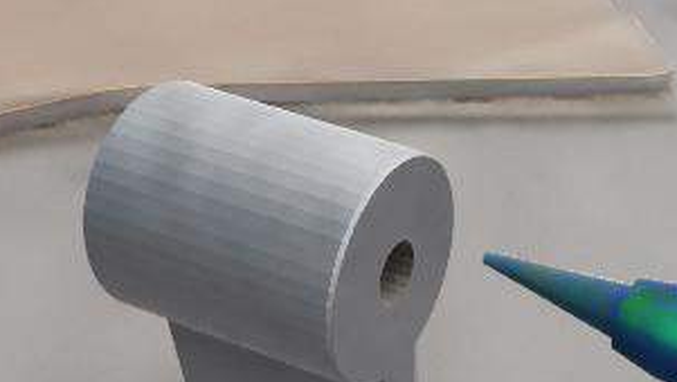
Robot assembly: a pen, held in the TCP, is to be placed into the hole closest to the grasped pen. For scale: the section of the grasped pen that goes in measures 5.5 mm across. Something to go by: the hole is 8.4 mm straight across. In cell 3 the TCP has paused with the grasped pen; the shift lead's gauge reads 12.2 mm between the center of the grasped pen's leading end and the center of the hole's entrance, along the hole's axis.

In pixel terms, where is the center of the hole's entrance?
(397, 273)
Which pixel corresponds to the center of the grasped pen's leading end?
(485, 257)
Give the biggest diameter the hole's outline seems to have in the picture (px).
67
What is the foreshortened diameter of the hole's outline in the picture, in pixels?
29
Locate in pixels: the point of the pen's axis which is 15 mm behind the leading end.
(599, 302)
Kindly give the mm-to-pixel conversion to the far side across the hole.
3.4
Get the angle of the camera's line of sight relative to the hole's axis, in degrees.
65
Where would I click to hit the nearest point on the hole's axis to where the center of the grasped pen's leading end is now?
(483, 302)
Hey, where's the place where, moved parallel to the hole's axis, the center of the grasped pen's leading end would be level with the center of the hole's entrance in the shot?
(396, 228)
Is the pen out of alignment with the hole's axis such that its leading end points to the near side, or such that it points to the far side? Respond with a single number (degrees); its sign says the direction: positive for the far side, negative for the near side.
-2
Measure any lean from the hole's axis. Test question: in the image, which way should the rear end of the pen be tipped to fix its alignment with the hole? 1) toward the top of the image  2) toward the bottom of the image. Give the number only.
1
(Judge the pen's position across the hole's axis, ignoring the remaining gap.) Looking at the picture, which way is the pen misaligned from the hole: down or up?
Up
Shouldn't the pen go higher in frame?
No
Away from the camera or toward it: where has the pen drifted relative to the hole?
Toward it
